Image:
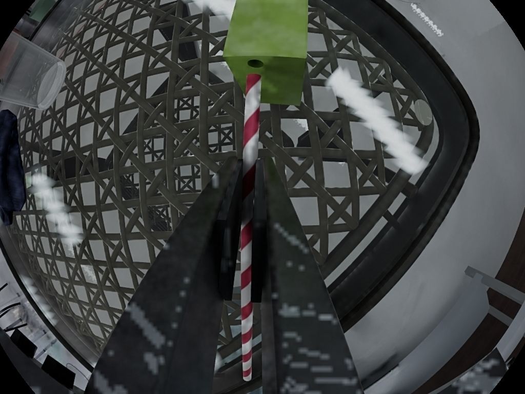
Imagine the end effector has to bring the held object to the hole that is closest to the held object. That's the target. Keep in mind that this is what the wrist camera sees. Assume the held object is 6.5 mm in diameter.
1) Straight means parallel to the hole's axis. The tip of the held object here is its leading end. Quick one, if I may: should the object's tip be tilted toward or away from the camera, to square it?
Away

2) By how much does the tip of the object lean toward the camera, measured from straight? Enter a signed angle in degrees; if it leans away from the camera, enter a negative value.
5°

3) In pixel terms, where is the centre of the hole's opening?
[255, 63]

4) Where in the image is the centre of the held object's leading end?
[254, 76]

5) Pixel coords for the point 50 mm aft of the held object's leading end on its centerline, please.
[249, 185]

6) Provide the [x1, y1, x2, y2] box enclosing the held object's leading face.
[246, 73, 261, 78]

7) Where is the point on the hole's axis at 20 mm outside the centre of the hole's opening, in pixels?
[250, 102]

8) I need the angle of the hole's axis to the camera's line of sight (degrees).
59°

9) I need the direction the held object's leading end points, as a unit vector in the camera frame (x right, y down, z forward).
[0.04, -0.98, -0.19]

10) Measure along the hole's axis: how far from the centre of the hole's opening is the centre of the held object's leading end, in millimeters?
6.7 mm

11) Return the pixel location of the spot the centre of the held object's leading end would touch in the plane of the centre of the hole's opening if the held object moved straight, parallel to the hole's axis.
[255, 64]
